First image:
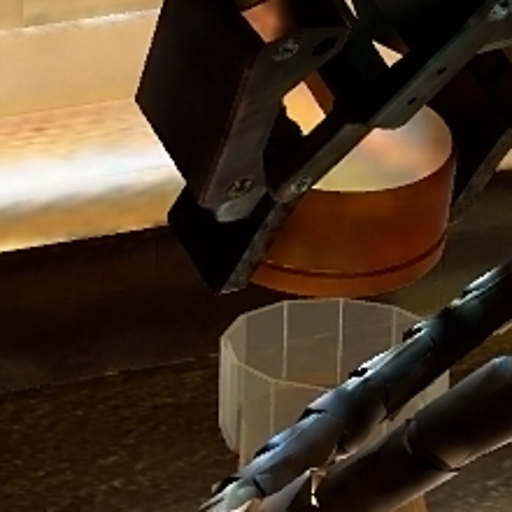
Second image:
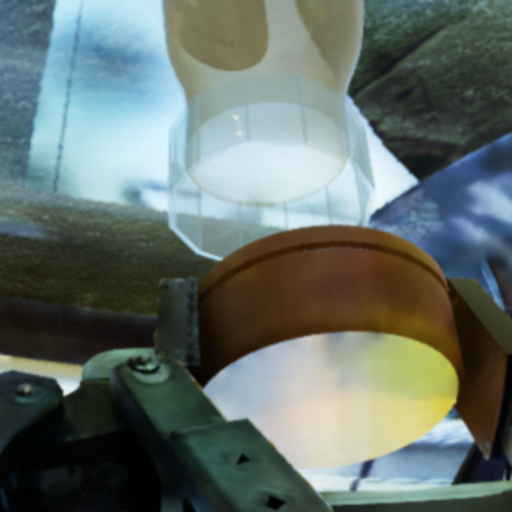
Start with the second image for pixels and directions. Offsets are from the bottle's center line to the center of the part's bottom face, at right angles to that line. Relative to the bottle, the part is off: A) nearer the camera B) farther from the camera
A
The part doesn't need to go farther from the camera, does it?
Yes, it does.
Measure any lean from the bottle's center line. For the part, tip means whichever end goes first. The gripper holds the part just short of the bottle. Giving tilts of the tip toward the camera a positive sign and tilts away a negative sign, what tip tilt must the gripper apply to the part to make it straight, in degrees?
+8.9°
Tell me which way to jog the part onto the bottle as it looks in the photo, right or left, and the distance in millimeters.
Left, 8 millimeters
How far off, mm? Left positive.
-8 mm
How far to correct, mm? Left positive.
8 mm
